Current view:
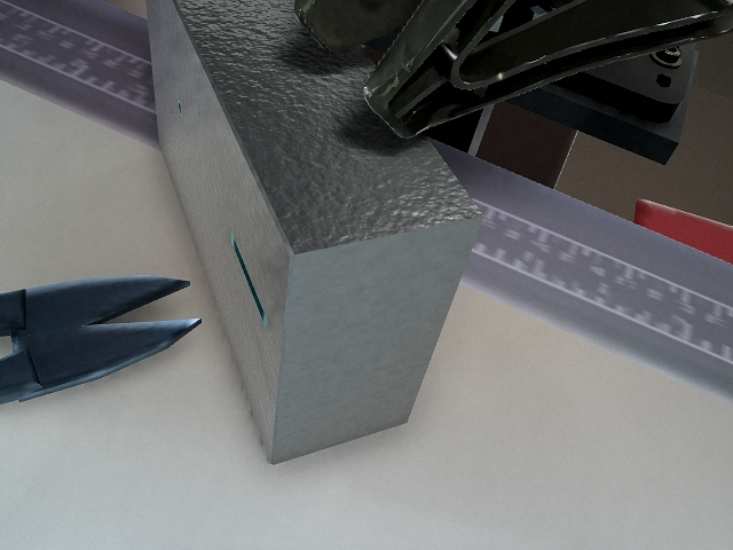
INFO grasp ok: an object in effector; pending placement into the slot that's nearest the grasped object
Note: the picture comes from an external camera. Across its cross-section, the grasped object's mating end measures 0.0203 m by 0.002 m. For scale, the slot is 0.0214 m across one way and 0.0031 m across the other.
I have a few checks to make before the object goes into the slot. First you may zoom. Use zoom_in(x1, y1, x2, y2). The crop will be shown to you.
zoom_in(0, 120, 410, 530)
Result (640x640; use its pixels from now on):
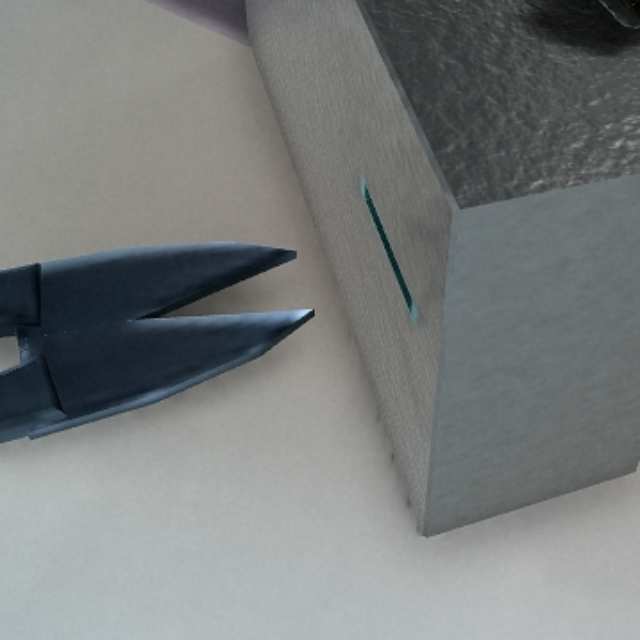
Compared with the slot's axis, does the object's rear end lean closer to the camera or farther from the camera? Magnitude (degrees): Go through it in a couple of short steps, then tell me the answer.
If it were straight, the object would be seen about 83° from end-on
It's seen about 84° from end-on
Its rear end leans 84 - 83 = 1° farther from the camera, so its leading end points closer to the camera
Final answer: farther, 1 degree
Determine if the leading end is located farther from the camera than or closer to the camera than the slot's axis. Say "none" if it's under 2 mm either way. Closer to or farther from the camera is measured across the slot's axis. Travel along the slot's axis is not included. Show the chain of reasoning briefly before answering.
Leading end at (305, 283), slot at (387, 247)
Gap along the axis ≈ 10.2 mm
Pushed straight in, it lands at (377, 267)
Its miss has a component of 13.7 px farther from the camera
Scale that way ≈ 1.45 px/mm
Offset = 13.7 / 1.45 = 9.4 mm
Final answer: farther
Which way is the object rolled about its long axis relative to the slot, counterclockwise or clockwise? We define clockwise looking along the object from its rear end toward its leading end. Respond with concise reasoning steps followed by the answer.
Across its leading end, its midline runs from (295, 250) to (316, 316)
Matched to the slot, that would run from (295, 253) to (316, 314)
So it's rolled about 7° clockwise
Final answer: clockwise
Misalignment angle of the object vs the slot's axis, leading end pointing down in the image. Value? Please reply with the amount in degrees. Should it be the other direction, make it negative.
-1
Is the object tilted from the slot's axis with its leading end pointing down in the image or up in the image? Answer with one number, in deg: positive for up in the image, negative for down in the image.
1
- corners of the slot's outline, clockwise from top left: (365, 183), (412, 300), (411, 315), (365, 198)
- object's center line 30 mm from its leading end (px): (72, 338)
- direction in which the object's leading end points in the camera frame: [0.91, -0.23, 0.34]
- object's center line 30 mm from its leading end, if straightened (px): (70, 334)
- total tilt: 2 degrees
